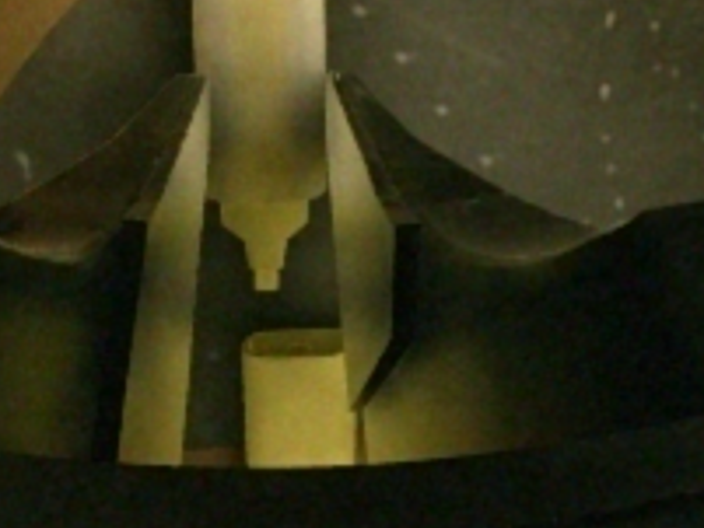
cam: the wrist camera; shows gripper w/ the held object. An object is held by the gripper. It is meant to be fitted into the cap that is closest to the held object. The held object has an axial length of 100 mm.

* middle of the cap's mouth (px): (299, 343)
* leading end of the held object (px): (266, 288)
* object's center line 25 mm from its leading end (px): (263, 176)
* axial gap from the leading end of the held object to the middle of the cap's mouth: 15.3 mm
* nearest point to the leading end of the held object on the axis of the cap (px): (297, 277)
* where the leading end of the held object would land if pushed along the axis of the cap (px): (268, 356)
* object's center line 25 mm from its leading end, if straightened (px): (262, 168)

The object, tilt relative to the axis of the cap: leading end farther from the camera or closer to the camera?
farther

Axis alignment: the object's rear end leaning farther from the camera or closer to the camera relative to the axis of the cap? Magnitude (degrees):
11° closer

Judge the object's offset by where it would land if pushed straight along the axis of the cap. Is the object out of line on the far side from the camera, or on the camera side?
On the camera side, 6.5 mm.

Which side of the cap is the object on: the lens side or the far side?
the lens side
